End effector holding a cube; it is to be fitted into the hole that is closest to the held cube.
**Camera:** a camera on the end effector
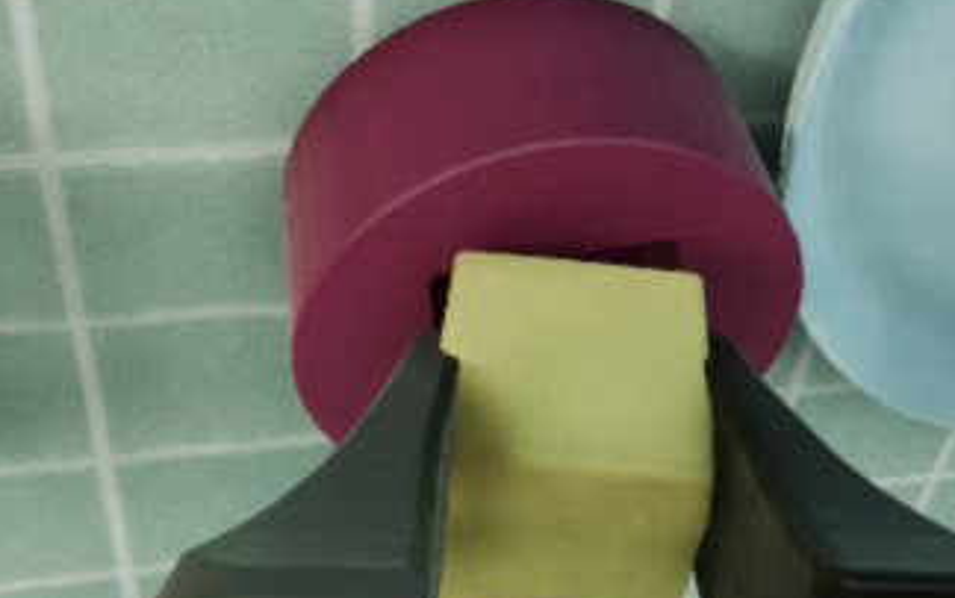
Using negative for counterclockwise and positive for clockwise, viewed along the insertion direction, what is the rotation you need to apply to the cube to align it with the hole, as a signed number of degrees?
-5°

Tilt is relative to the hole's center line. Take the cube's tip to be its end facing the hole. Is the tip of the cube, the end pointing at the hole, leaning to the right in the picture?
Yes

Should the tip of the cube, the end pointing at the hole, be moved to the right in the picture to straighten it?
No

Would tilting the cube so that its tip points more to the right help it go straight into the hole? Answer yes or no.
no

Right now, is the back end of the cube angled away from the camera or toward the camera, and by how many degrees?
Toward the camera, 4 degrees

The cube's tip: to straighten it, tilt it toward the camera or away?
Toward, by 4°.

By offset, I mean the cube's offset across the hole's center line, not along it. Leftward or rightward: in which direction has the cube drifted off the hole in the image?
Rightward

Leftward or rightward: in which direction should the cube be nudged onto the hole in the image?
Leftward

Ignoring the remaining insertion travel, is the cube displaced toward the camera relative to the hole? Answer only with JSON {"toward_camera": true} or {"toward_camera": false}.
{"toward_camera": true}

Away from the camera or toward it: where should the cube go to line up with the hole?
Away from it
